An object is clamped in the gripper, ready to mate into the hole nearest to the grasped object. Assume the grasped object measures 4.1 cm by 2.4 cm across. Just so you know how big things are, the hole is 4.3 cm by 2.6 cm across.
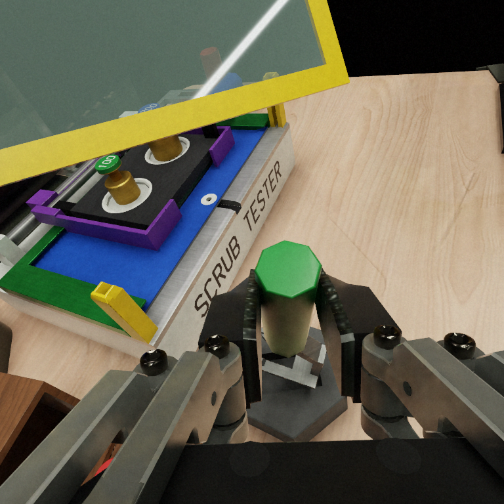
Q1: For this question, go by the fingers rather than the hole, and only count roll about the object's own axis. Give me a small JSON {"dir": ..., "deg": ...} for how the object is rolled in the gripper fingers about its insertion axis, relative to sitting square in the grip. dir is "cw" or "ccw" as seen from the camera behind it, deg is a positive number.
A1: {"dir": "cw", "deg": 21}
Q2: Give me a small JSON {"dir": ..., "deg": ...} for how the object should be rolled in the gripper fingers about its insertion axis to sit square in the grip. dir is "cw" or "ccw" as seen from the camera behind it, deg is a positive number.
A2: {"dir": "ccw", "deg": 21}
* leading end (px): [286, 358]
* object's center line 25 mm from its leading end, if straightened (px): [279, 339]
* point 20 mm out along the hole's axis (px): [280, 357]
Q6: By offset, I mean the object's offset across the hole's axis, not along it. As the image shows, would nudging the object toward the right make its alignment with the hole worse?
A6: Yes
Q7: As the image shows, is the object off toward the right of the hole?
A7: Yes
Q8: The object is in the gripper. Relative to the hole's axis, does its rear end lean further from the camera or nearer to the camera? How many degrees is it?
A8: 12 degrees nearer
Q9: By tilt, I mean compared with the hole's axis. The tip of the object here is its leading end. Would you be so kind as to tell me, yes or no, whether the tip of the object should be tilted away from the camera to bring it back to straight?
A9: No
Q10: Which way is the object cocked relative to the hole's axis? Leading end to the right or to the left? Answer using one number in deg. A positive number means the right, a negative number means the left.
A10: -5
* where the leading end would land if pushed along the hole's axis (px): [290, 369]
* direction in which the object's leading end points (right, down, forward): [0.08, 0.52, 0.85]
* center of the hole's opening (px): [285, 369]
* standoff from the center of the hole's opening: 18.0 mm
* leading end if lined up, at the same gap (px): [280, 358]
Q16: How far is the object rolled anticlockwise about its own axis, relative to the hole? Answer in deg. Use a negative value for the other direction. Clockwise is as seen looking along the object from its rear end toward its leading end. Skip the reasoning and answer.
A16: -24
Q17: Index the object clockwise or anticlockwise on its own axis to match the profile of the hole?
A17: anticlockwise
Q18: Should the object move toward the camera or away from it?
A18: away
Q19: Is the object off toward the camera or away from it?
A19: toward
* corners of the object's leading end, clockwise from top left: [260, 329], [324, 349], [315, 389], [247, 366]
